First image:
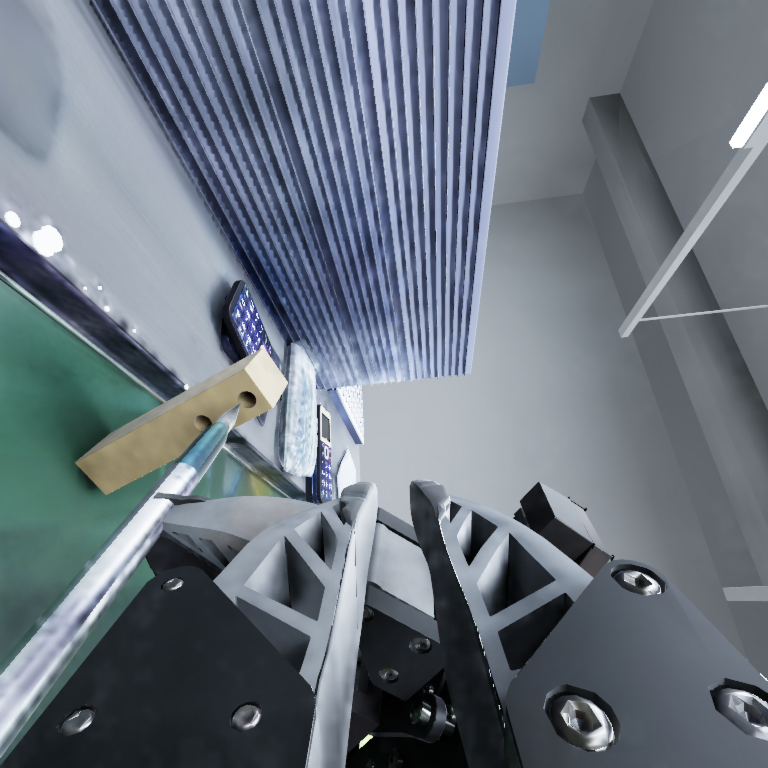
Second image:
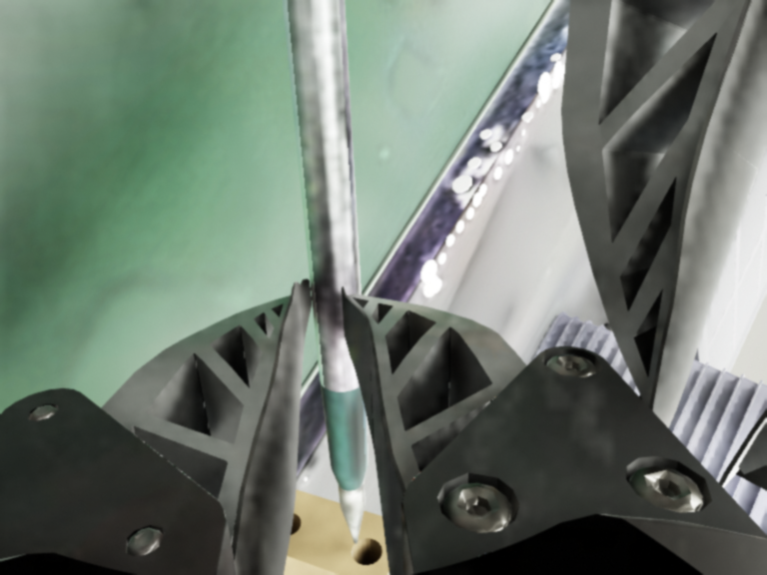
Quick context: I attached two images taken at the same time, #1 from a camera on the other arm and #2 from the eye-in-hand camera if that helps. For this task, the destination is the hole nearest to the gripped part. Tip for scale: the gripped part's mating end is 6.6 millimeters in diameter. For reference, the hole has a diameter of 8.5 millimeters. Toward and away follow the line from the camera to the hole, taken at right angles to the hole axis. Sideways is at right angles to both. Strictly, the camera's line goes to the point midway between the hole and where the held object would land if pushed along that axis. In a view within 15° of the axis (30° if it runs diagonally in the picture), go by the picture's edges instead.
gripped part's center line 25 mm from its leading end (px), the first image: (217, 432)
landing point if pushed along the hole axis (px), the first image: (241, 402)
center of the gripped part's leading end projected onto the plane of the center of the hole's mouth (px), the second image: (356, 547)
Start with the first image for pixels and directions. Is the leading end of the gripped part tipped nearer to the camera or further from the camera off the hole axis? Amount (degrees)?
nearer, 1°
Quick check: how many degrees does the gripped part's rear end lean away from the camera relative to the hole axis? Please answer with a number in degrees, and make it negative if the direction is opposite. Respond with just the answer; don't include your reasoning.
+1
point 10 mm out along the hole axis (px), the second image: (365, 525)
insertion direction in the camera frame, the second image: [0.02, 0.90, 0.44]
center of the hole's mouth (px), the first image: (247, 399)
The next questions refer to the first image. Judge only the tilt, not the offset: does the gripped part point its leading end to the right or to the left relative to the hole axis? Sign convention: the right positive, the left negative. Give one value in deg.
+1
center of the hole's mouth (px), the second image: (366, 551)
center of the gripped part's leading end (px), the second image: (355, 542)
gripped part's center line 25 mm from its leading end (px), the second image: (350, 473)
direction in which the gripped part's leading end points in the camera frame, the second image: [0.03, 0.90, 0.43]
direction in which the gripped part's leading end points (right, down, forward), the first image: [0.05, -0.40, 0.92]
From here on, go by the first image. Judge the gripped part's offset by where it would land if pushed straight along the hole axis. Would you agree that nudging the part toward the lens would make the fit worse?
No
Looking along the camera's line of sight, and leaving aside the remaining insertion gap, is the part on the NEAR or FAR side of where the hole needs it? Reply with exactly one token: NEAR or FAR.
FAR
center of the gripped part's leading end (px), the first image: (239, 404)
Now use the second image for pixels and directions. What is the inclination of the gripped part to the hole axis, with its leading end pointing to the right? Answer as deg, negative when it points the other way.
+1
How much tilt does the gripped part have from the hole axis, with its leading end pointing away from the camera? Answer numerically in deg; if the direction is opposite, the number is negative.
-1
